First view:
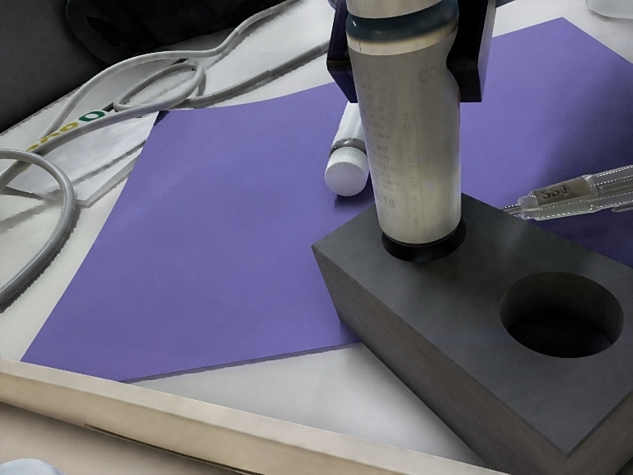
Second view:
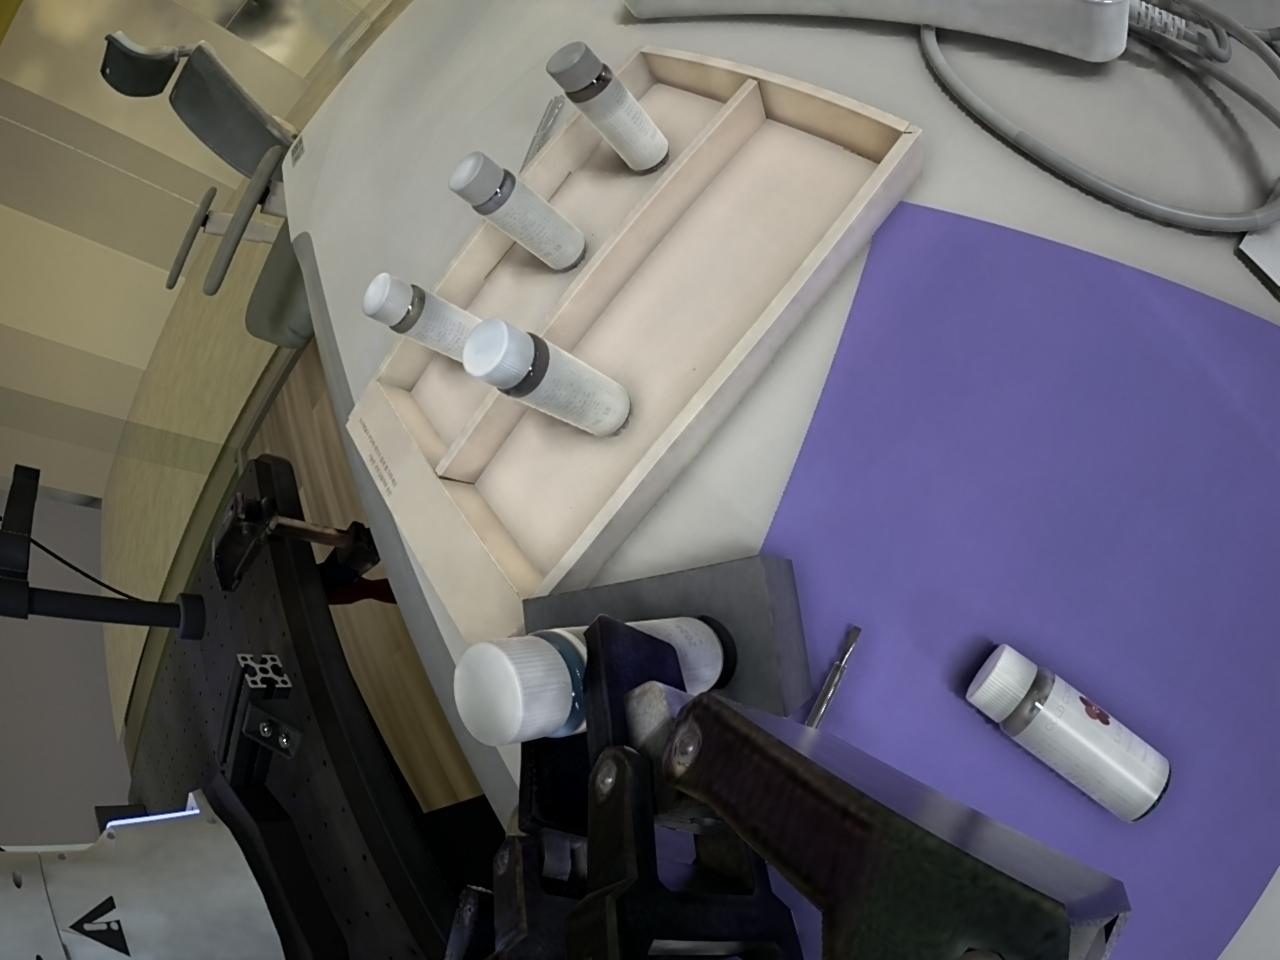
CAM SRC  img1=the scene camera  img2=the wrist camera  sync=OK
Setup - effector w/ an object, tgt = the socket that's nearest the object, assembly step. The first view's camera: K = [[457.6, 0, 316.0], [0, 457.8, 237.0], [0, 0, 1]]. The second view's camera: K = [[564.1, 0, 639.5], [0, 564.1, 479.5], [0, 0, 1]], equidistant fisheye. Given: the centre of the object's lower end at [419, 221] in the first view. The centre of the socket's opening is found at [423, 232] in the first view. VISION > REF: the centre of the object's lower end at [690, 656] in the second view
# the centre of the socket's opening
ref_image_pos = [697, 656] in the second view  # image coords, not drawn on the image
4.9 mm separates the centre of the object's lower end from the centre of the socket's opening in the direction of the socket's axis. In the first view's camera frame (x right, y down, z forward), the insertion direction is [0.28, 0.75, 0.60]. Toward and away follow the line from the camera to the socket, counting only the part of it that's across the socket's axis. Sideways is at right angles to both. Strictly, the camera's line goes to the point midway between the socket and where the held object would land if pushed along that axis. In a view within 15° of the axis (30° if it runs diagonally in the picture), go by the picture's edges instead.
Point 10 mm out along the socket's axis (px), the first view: [418, 207]
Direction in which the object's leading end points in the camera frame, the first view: [0.22, 0.70, 0.68]
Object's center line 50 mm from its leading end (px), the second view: [579, 678]
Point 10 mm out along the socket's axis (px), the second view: [683, 659]
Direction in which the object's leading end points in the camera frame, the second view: [0.57, 0.15, 0.80]
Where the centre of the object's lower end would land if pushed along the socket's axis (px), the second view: [696, 654]
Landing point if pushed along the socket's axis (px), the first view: [421, 233]
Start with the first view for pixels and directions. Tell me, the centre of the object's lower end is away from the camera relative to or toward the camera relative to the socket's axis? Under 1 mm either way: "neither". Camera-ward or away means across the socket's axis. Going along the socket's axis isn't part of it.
neither
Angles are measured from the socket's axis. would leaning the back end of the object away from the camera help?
yes
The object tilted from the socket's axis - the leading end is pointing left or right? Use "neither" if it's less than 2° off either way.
Left
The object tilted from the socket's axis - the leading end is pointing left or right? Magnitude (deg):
Left, 4°
